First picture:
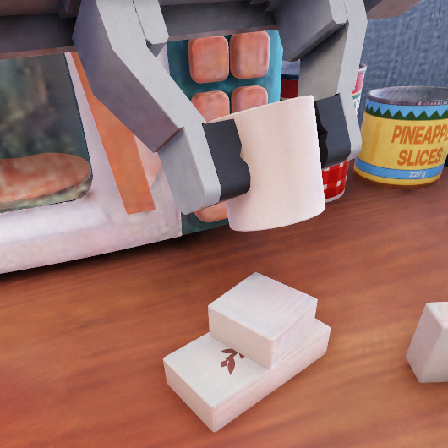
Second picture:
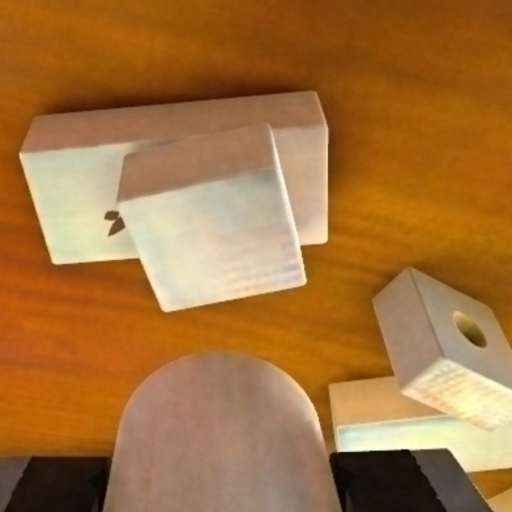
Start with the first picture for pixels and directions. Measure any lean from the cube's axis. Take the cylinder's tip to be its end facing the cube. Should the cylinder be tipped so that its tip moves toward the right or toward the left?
Its tip should move toward the left.

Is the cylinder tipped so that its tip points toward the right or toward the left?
Its tip points toward the right.

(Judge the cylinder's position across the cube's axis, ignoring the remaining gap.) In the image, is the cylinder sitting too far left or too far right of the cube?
Right

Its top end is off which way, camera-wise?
Away from the camera.

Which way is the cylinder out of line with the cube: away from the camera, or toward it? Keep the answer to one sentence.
It is out of line toward the camera.

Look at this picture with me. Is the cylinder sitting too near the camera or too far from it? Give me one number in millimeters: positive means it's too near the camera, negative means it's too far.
+4 mm
